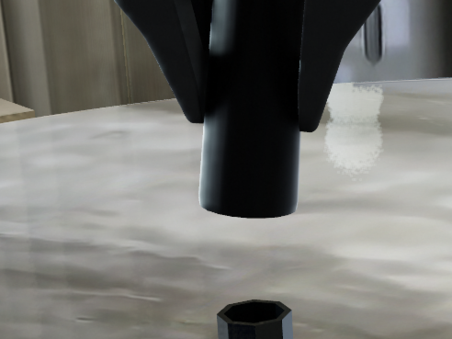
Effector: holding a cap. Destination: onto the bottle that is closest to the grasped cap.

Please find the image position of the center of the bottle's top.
(254, 311)
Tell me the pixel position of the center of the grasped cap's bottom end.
(248, 205)
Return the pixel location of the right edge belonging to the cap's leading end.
(297, 207)
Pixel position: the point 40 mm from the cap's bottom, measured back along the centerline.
(258, 11)
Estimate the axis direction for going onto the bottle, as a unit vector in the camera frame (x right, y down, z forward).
[0.05, 0.95, 0.31]
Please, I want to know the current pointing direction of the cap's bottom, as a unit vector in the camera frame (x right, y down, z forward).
[-0.06, 0.95, 0.30]
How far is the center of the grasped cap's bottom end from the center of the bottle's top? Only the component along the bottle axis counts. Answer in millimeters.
23.6 mm
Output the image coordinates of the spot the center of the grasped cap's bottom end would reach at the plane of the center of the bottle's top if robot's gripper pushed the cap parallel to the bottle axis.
(254, 311)
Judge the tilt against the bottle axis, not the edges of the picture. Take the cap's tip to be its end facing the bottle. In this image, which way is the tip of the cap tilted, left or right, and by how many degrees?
Left, 6 degrees
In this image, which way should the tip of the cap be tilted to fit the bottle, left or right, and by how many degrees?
Right, 6 degrees
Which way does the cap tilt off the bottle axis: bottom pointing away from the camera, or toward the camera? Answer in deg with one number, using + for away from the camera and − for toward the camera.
-1
